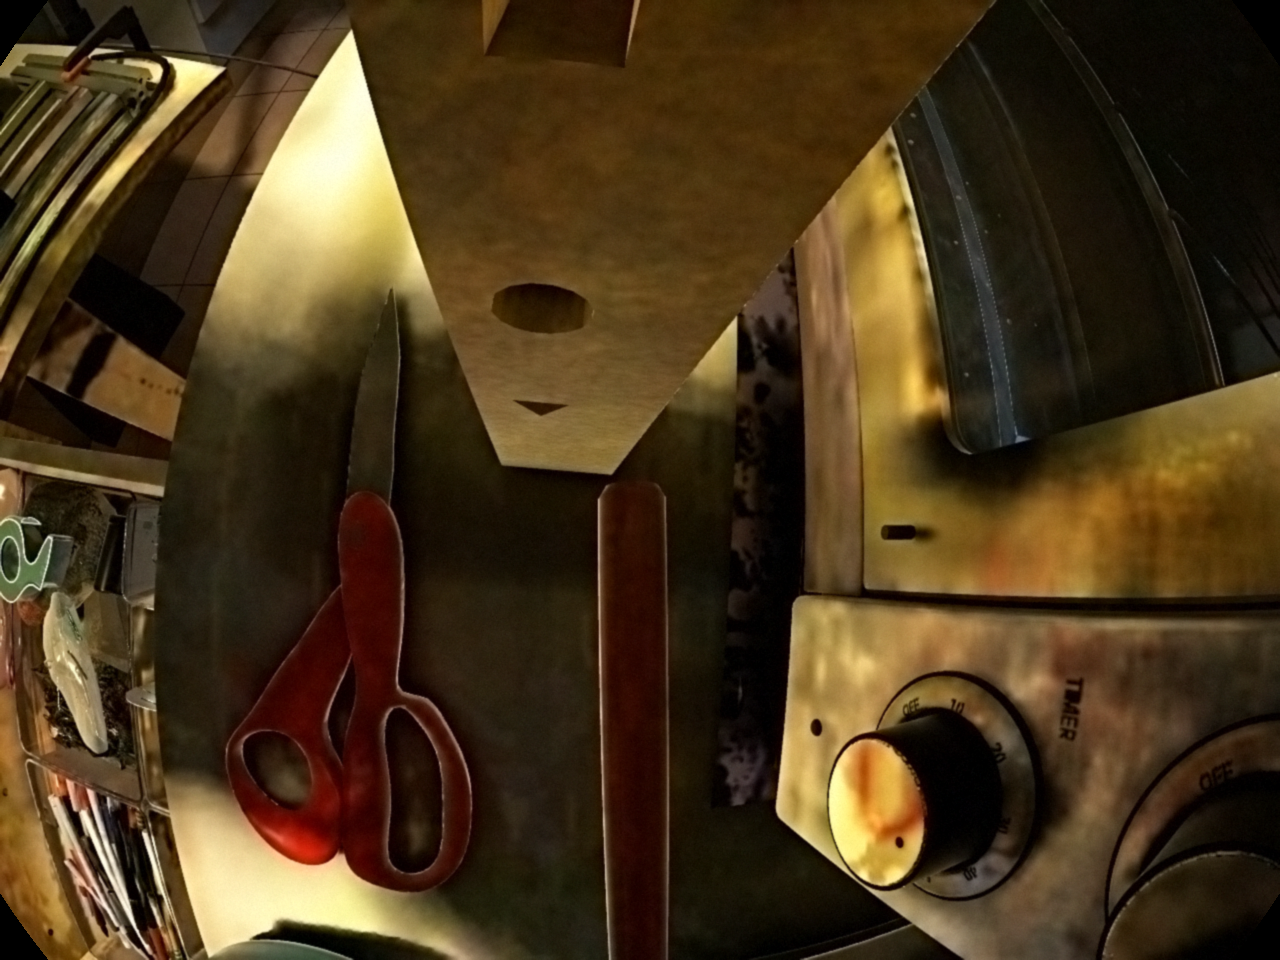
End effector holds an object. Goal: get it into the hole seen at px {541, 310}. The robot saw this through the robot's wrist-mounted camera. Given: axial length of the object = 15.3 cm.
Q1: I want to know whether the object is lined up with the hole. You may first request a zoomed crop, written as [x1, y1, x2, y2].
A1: [440, 160, 980, 700]
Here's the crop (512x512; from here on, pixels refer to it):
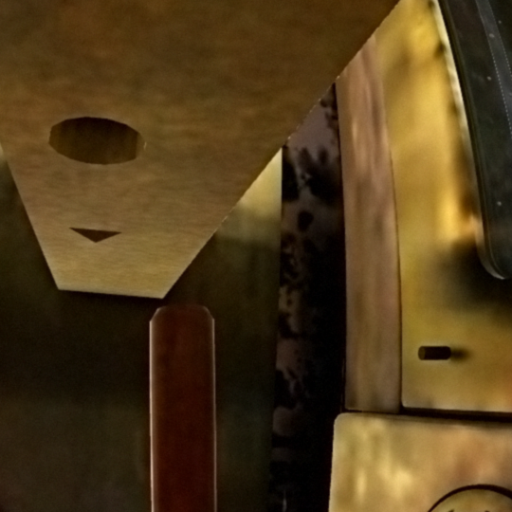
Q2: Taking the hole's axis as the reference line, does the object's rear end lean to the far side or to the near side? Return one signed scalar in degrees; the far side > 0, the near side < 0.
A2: -2
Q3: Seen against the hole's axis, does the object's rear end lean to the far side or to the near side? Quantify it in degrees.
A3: 2° to the near side
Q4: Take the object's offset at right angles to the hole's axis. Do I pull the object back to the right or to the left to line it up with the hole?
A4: left
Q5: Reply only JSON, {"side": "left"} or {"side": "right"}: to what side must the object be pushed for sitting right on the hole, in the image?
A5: {"side": "left"}
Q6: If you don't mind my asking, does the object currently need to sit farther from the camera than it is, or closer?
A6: closer
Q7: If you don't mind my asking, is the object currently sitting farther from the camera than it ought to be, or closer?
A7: farther
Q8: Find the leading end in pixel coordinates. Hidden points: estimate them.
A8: (182, 308)
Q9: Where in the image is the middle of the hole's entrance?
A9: (96, 142)
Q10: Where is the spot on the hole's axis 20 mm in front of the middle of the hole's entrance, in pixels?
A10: (77, 306)
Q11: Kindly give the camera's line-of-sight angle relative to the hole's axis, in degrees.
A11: 63
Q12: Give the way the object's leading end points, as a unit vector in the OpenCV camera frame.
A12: [-0.01, -0.98, 0.19]
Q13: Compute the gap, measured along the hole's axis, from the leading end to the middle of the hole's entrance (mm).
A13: 17
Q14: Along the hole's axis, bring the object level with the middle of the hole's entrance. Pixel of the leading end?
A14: (188, 193)
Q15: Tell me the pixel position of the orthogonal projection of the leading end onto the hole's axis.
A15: (79, 281)
